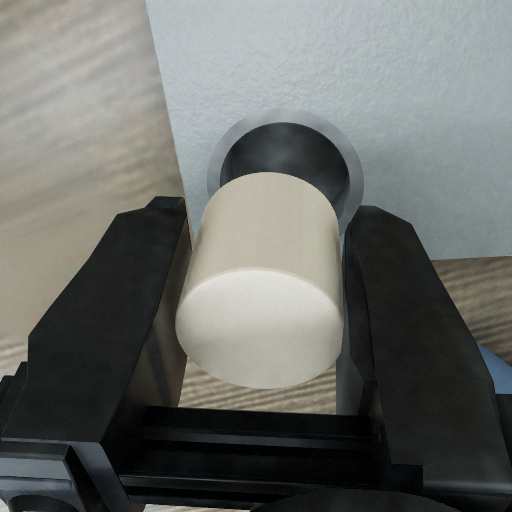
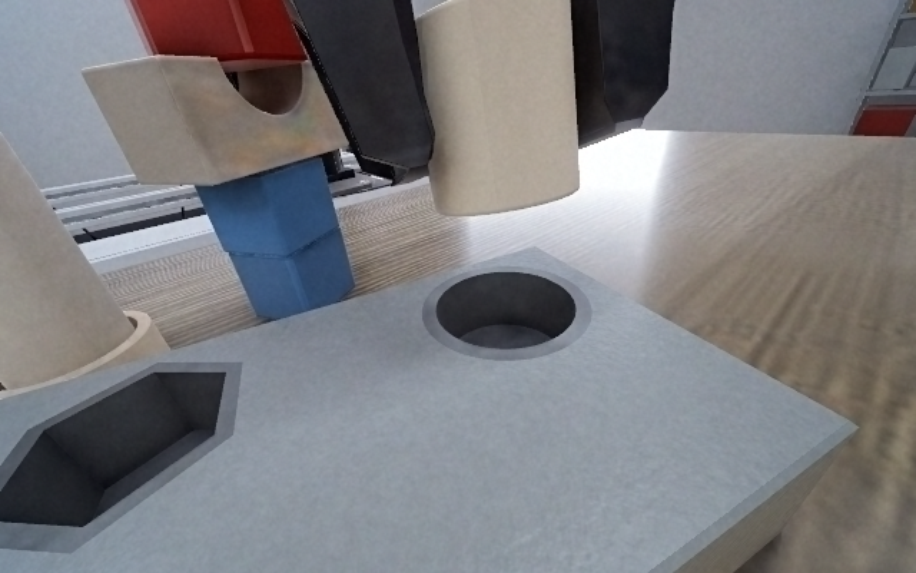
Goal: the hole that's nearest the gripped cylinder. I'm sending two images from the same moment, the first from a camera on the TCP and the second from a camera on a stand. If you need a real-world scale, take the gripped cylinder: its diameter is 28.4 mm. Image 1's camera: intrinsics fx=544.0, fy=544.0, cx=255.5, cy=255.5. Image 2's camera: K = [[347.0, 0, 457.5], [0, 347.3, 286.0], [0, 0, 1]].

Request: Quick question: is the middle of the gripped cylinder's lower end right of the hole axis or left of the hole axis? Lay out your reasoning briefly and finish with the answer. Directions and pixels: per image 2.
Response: Leading end at (505, 199), hole at (504, 303)
Gap along the axis ≈ 24.7 mm
Pushed straight in, it lands at (507, 302)
Its miss has a component of 3.1 px right
Scale that way ≈ 4.27 px/mm
Offset = 3.1 / 4.27 = 0.7 mm
Answer: right

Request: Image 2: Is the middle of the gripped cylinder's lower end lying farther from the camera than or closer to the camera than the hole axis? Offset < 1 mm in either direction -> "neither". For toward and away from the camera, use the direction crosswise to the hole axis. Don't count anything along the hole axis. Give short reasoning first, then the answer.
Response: Image 2: leading end at (505, 199), hole at (504, 303)
Image 1: leading end at (269, 230), hole at (283, 187)
Let g be the gap along the axis, d the offset away from image 2's camera, and s the offset to the right in image 2
s ≈ 0.7 mm
In image 2 it looks 20.9 mm out along the axis: 0.84 g + 0.55 d = 20.9
In image 1 it looks 9.4 mm out along the axis: 0.37 g + 0.91 d - 0.19 s = 9.4
Solving: g = 24.6 mm, d = 0.5 mm
Answer: neither

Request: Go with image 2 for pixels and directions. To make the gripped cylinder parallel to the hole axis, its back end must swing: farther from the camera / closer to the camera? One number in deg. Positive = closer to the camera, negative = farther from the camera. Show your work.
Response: If it were straight, the gripped cylinder would be seen about 74° from end-on
It's seen about 81° from end-on
Its back end leans 81 - 74 = 7° farther from the camera, so its leading end points closer to the camera
Answer: +7

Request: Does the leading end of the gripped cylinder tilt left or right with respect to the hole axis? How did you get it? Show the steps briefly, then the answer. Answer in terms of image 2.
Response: Leading end at (505, 199)
20 mm back along its center line: (490, 88)
If it were straight, that would be at (503, 85)
The difference has a component of 13.4 px left
At about 5.73 px/mm, that's 13.4 / 5.73 = 2.3 mm
Its back end leans asin(2.3 / 20) = 7° that way, so its leading end points right
Answer: right
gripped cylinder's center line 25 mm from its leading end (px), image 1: (261, 315)
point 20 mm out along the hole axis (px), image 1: (275, 220)
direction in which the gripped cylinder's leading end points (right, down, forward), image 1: [0.08, -0.62, 0.78]
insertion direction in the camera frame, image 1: [0.13, -0.47, 0.87]
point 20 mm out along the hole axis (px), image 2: (502, 222)
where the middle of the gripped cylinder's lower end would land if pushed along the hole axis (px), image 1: (280, 187)
